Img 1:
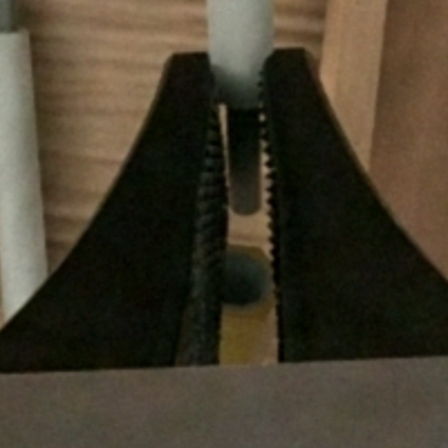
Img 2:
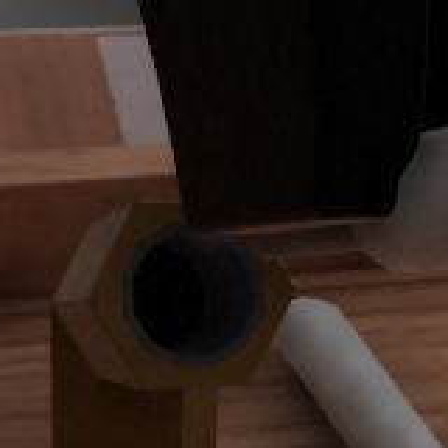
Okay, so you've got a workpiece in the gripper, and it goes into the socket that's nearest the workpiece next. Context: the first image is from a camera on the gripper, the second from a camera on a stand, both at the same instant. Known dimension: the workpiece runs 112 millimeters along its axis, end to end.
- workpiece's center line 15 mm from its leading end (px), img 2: (357, 213)

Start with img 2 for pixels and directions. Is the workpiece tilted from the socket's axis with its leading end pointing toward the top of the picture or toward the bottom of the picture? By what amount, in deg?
down, 1°
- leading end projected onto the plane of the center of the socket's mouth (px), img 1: (217, 300)

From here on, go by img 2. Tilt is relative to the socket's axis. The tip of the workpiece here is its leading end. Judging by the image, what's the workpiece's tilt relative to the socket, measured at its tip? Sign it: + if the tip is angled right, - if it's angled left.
-12°

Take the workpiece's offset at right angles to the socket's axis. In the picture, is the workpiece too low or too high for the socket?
It's too high in the picture.

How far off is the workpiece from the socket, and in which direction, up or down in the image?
4.5 mm up
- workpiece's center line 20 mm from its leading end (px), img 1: (243, 101)
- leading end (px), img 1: (245, 205)
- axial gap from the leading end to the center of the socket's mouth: 21.4 mm
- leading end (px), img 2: (269, 226)
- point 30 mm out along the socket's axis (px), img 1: (276, 143)
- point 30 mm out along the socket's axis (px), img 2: (255, 288)
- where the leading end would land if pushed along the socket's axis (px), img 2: (224, 238)
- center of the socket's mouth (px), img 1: (234, 280)
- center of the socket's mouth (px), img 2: (193, 294)

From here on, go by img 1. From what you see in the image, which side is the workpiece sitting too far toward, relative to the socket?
The left

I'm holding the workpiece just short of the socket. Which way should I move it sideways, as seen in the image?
Right.

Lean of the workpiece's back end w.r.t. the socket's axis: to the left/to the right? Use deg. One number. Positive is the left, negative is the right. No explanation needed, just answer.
12
